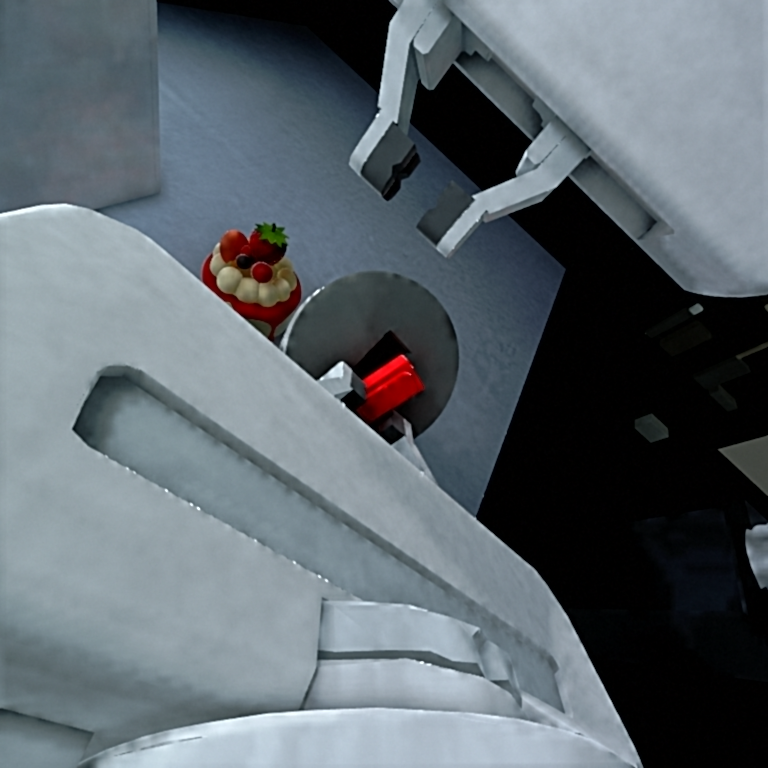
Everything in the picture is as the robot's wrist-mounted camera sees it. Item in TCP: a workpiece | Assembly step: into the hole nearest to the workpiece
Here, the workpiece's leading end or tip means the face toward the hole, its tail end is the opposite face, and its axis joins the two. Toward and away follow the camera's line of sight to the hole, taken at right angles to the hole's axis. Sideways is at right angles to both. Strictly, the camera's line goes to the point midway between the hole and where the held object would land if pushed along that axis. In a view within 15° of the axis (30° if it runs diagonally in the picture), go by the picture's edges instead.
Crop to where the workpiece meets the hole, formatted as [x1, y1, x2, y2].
[260, 300, 440, 480]
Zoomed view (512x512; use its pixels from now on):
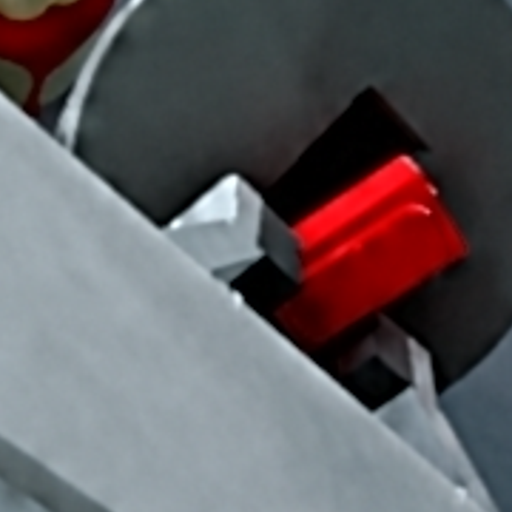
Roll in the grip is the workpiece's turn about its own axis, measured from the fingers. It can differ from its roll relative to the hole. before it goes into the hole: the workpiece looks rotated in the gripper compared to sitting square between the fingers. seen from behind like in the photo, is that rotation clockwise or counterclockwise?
clockwise
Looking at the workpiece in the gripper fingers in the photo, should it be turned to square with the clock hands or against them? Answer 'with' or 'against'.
against
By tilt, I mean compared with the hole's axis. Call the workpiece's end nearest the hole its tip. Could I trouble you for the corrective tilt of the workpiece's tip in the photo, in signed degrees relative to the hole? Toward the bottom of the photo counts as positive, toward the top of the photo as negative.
+10.4°
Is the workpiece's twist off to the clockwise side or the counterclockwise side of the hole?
clockwise
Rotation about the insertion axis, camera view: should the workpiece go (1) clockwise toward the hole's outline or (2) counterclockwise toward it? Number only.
2
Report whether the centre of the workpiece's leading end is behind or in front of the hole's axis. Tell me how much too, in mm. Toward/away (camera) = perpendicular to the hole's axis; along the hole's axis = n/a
4.4 mm behind
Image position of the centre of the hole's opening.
[338, 186]
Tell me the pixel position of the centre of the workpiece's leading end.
[348, 245]
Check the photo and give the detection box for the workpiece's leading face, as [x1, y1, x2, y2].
[242, 154, 449, 332]
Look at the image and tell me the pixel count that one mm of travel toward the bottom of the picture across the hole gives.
5.9
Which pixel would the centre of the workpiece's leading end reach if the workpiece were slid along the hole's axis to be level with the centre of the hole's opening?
[338, 239]
